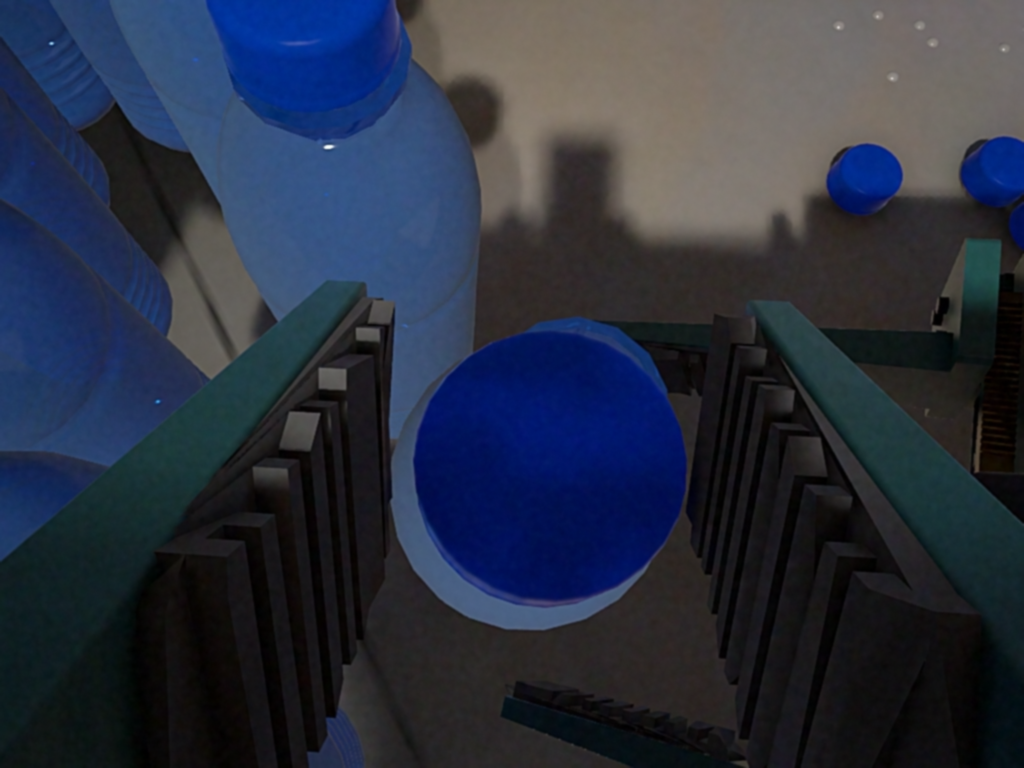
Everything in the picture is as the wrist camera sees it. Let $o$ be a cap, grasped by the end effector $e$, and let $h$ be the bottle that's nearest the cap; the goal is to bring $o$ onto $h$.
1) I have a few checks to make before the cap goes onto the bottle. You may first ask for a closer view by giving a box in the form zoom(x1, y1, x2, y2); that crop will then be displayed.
zoom(250, 158, 860, 768)
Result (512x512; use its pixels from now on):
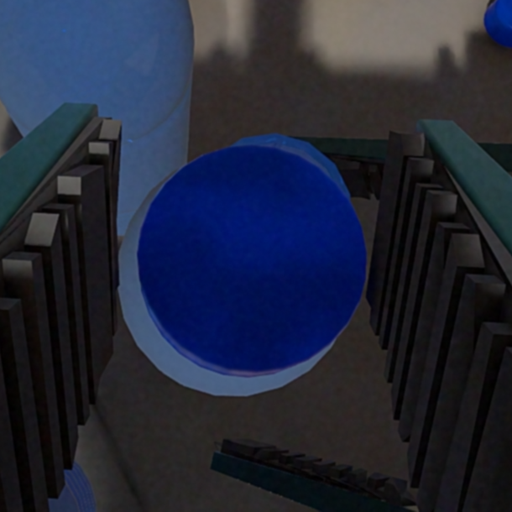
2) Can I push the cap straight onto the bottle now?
Not yet. Move the cap 5.4 mm right and 10.7 mm up in the image. Then guide it straight on.
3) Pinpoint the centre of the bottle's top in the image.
(274, 206)
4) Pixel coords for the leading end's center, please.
(244, 269)
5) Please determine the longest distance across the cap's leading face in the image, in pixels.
209 px
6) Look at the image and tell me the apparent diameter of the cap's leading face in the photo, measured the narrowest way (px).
203 px
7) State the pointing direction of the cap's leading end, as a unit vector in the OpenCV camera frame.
[-0.05, 0.29, 0.96]
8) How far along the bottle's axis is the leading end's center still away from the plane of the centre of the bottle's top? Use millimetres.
5.5 mm
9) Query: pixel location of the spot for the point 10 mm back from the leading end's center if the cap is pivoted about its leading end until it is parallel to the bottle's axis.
(253, 255)
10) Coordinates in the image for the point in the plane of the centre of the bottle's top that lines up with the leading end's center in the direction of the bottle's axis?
(240, 275)
